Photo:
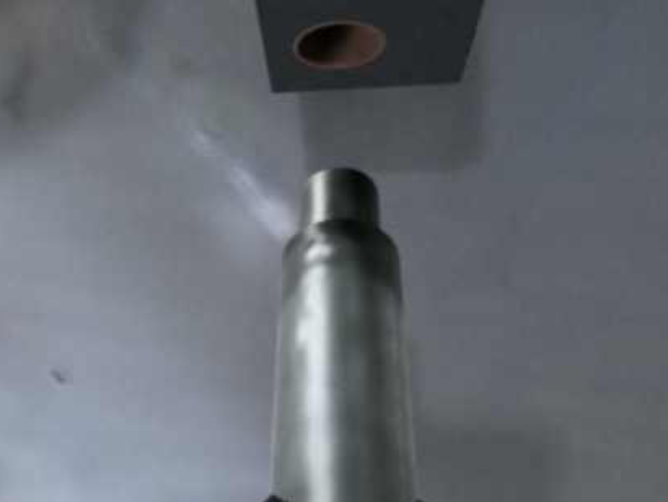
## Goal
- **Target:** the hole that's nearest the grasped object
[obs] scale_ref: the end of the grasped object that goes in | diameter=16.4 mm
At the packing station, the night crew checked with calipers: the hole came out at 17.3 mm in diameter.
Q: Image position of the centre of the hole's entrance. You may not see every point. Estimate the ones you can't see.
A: [338, 46]
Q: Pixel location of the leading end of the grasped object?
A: [338, 199]
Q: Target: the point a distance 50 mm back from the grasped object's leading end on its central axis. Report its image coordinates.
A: [341, 390]
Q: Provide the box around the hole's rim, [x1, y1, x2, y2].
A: [297, 23, 380, 66]
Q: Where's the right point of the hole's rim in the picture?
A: [380, 43]
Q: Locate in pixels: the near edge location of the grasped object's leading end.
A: [338, 167]
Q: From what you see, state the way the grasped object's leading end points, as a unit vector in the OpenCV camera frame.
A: [0.07, -0.80, 0.60]
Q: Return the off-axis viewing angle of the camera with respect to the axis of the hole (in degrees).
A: 62 deg
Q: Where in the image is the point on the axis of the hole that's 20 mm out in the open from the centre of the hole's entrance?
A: [339, 137]
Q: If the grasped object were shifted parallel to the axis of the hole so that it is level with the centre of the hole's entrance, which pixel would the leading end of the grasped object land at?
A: [338, 49]
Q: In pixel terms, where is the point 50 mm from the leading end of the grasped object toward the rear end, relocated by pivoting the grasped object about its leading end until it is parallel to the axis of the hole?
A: [339, 439]
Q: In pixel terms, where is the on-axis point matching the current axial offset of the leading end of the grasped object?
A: [339, 197]
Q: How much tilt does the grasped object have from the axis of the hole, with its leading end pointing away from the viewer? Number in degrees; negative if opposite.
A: 31
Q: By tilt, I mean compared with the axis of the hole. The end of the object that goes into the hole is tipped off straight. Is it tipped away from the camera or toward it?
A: away
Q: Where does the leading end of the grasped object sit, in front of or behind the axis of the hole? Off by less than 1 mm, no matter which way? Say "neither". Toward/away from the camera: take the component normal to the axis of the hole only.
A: Behind
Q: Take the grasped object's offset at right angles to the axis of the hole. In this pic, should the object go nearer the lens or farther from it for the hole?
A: Nearer
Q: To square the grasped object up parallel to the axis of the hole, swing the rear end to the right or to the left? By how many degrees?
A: 0 deg
